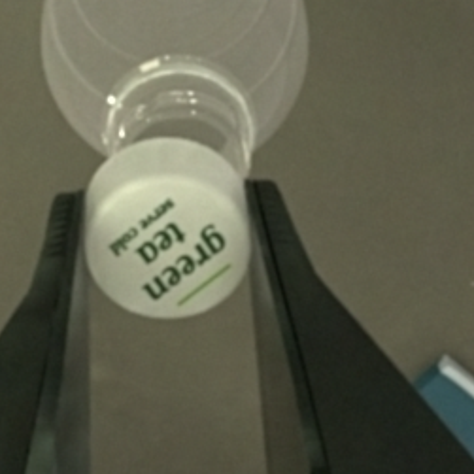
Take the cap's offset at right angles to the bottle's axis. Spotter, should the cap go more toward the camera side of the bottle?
Yes
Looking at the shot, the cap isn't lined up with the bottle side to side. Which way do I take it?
Right
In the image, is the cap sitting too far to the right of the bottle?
No
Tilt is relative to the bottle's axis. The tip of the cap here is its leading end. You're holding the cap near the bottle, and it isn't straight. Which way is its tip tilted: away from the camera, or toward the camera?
toward
